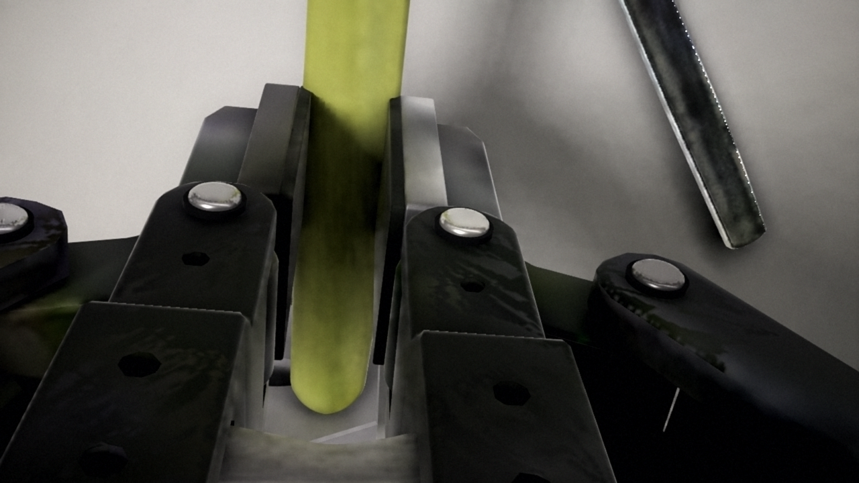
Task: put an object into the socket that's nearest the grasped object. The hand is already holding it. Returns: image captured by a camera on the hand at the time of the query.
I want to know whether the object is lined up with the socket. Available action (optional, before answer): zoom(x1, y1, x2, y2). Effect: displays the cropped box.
zoom(140, 123, 500, 483)
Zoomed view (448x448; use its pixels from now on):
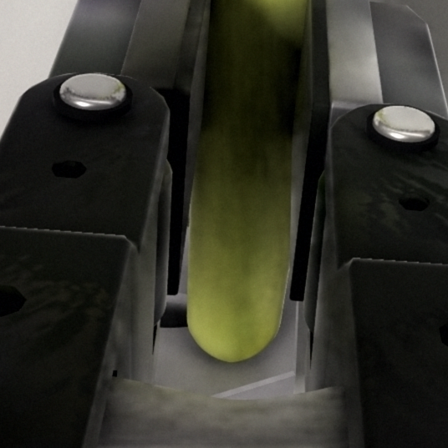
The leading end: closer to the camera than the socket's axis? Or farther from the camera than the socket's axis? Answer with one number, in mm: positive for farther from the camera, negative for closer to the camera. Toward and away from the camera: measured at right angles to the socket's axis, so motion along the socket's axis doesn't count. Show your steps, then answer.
Leading end at (231, 346), socket at (166, 309)
Gap along the axis ≈ 0.9 mm
Pushed straight in, it lands at (231, 351)
Its miss has a component of 38.9 px closer to the camera
Scale that way ≈ 4.53 px/mm
Offset = 38.9 / 4.53 = 8.6 mm
Answer: -8.6
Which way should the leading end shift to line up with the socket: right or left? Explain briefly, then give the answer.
Leading end at (231, 346), socket at (166, 309)
Gap along the axis ≈ 0.9 mm
Pushed straight in, it lands at (231, 351)
Its miss has a component of 67.5 px right
Scale that way ≈ 7.02 px/mm
Offset = 67.5 / 7.02 = 9.6 mm
Answer: left
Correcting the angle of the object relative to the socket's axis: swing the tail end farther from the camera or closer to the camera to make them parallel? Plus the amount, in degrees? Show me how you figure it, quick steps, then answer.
If it were straight, the object would be seen about 49° from end-on
It's seen about 48° from end-on
Its tail end leans 49 - 48 = 1° closer to the camera, so its leading end points farther from the camera
Answer: 1 degree farther
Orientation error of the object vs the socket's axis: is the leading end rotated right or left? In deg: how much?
0 degrees
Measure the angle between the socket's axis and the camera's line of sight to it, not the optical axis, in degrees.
51
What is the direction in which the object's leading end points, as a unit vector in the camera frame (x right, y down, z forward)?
[-0.12, 0.85, 0.51]
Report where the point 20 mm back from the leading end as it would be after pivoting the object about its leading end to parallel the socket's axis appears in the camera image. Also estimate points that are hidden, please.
(242, 230)
